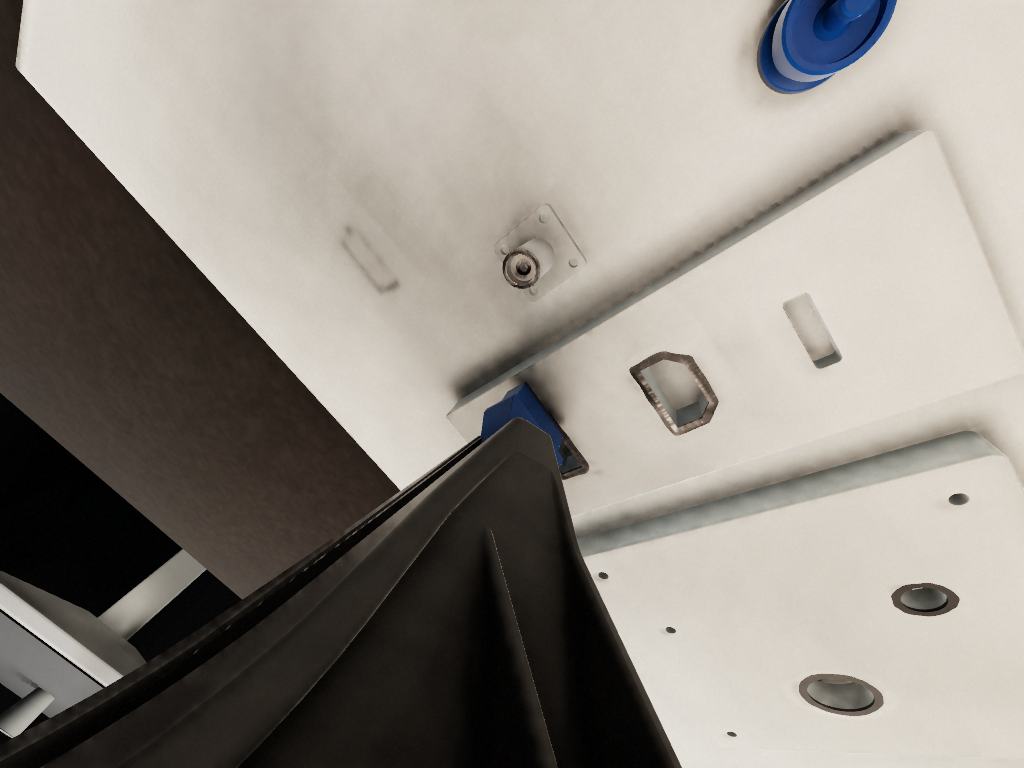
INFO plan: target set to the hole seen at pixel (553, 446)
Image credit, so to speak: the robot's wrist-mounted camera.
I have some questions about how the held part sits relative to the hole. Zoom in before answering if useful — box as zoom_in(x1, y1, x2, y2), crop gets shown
zoom_in(420, 300, 640, 520)
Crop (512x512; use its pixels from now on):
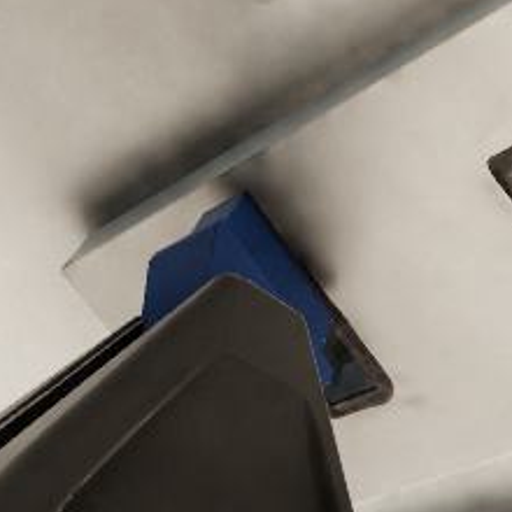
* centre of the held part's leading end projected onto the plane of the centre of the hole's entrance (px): [275, 251]
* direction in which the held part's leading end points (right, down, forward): [0.32, -0.45, 0.83]
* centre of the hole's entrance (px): [310, 341]
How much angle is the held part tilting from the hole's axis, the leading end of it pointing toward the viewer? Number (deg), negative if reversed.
-0.1
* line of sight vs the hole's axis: 38.8°
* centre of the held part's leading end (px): [270, 262]
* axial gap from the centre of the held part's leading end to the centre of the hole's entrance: 2.5 mm
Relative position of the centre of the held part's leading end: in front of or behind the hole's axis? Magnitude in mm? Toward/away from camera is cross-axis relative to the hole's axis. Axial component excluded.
10.3 mm in front
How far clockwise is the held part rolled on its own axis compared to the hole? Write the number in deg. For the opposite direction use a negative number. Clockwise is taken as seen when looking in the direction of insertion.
0.8
